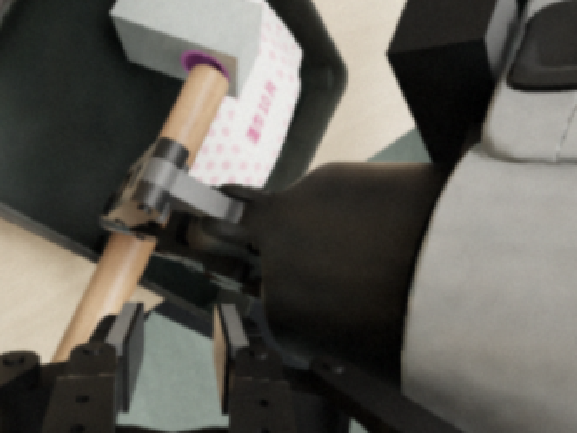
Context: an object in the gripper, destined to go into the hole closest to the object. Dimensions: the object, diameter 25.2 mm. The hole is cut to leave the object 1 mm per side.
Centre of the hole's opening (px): [205, 69]
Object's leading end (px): [210, 77]
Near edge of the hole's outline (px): [210, 58]
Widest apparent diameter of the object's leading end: 41 px
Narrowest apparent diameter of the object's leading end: 22 px
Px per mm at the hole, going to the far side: 0.9
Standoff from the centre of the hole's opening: 2 mm
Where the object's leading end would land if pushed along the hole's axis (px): [212, 73]
